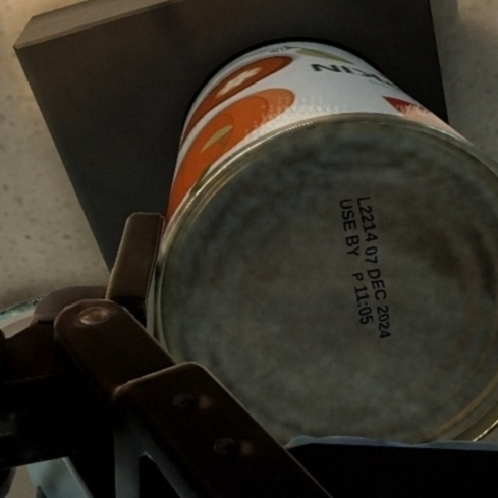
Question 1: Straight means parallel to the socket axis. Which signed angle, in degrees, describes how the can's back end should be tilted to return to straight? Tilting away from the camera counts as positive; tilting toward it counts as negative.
+12°

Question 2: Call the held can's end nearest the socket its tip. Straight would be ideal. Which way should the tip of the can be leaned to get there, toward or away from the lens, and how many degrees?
Toward the lens, 12°

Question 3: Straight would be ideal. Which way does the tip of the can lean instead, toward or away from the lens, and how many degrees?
Away from the lens, 12°
